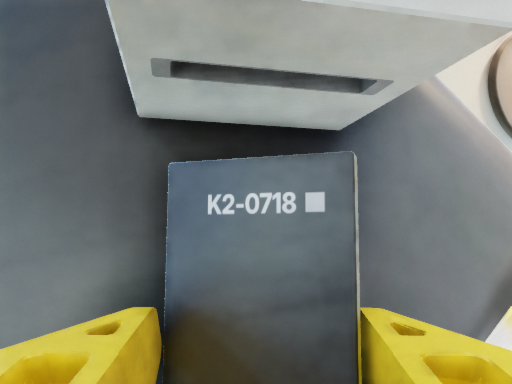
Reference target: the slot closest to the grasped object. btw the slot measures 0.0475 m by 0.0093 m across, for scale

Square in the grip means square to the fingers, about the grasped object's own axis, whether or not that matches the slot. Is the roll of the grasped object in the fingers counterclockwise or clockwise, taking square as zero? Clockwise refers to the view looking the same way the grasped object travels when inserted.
counterclockwise
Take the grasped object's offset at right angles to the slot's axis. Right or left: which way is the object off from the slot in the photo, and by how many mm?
Left, 3.7 mm
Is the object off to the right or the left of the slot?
It's off to the left.
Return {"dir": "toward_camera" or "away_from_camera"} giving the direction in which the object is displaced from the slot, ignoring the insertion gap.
{"dir": "away_from_camera"}
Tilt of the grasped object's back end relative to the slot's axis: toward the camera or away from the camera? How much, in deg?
toward, 1°
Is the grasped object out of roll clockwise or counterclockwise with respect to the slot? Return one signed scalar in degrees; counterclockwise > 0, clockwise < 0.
32
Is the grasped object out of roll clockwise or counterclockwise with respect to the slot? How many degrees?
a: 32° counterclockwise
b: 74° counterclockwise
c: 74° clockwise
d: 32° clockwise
a
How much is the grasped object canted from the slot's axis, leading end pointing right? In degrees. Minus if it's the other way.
-1
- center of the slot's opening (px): x=274, y=78
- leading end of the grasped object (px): x=257, y=159
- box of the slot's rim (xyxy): [169, 60, 378, 93]
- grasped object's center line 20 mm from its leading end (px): x=257, y=246
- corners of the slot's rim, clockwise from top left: x=169, y=60, x=378, y=80, x=360, y=93, x=169, y=76
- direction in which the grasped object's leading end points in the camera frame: [0.01, -0.99, 0.11]
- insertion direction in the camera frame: [0.01, -1.00, 0.09]
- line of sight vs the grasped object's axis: 79°
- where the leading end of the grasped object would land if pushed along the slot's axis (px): x=258, y=80
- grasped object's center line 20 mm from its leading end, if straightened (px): x=256, y=246
